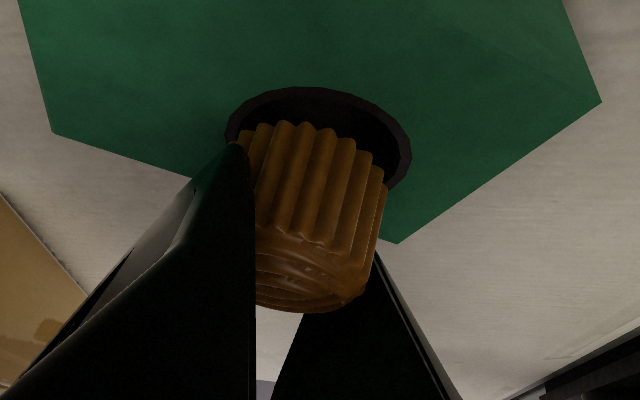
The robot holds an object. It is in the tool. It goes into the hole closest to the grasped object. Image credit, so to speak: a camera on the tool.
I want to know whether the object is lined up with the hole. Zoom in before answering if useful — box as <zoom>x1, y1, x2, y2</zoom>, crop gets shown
<zoom>120, 0, 480, 360</zoom>
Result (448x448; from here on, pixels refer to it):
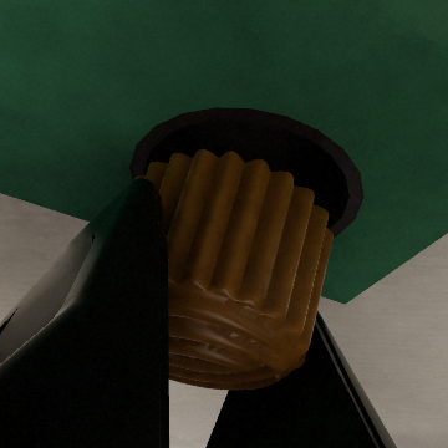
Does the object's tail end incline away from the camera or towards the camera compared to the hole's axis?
Towards
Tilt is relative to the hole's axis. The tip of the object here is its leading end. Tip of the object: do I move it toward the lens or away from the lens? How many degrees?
Toward the lens, 6°
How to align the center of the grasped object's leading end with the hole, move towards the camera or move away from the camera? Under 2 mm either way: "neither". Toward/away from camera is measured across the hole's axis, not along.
neither
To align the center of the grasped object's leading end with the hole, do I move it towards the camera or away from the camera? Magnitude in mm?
0.5 mm towards
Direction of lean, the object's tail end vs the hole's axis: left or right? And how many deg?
5 degrees left
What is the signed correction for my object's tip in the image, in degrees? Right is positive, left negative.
-5°
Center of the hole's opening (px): (245, 193)
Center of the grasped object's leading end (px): (229, 225)
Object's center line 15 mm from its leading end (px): (204, 309)
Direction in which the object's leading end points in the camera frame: [0.19, -0.75, 0.64]
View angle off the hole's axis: 50 degrees
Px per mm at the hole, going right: 6.6
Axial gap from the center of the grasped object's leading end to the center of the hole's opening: 5.9 mm
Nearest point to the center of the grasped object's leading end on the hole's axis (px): (240, 225)
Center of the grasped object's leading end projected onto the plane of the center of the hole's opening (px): (235, 194)
